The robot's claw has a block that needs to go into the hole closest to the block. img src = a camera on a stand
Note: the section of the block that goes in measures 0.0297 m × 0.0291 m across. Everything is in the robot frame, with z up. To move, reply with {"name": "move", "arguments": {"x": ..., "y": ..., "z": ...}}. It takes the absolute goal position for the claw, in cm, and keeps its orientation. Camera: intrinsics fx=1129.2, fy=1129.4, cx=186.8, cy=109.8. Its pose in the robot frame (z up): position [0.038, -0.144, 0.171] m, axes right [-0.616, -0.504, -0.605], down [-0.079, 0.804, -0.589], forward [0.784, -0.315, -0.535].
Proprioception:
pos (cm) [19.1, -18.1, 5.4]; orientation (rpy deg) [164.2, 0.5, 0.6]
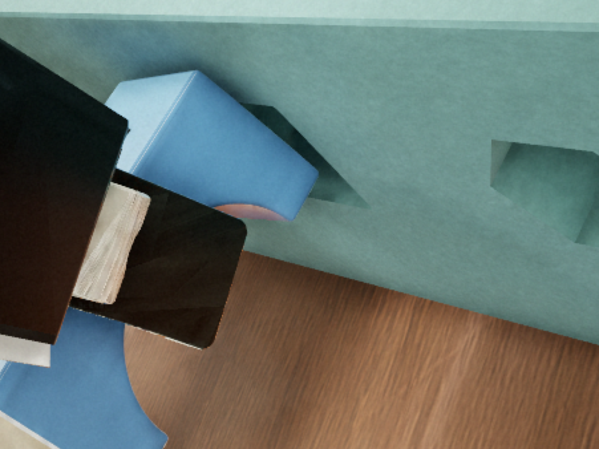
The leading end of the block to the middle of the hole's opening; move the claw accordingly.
{"name": "move", "arguments": {"x": 18.7, "y": -18.2, "z": 4.5}}
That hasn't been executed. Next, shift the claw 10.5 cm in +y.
{"name": "move", "arguments": {"x": 19.1, "y": -7.6, "z": 5.4}}
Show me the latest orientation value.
[164.2, 0.5, 0.6]
